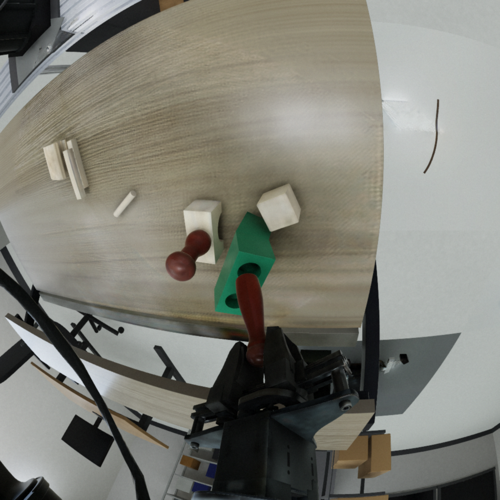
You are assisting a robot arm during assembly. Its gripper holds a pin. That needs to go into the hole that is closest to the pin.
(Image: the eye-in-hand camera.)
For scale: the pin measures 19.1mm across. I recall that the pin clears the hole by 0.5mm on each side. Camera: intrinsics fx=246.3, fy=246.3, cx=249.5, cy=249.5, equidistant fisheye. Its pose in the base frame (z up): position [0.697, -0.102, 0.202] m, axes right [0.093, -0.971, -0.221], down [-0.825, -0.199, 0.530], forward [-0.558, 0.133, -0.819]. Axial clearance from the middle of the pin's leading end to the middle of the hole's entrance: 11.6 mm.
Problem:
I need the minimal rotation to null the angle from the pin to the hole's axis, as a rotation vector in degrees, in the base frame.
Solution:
[-2, 6, 2]
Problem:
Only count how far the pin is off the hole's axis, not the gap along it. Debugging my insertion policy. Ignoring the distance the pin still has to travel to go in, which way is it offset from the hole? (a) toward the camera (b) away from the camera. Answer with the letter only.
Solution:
a
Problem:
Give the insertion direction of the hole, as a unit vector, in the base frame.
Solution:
[0.00, 0.35, -0.94]
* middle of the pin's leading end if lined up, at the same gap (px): [251, 281]
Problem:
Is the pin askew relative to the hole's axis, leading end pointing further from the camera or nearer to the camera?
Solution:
nearer
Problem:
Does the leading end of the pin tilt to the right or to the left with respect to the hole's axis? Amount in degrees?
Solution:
0°
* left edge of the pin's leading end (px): [235, 282]
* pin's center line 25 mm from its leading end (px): [251, 306]
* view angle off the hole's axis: 40°
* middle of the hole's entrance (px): [249, 272]
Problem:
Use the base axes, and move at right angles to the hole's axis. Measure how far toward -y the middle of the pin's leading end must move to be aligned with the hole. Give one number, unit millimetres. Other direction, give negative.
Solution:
3.5
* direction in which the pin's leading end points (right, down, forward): [-0.15, -0.66, 0.74]
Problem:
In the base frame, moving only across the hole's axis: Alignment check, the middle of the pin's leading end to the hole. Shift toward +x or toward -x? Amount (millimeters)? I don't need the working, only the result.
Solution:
-x, 1.4 mm
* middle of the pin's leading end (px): [246, 280]
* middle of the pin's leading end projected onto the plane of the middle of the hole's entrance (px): [245, 271]
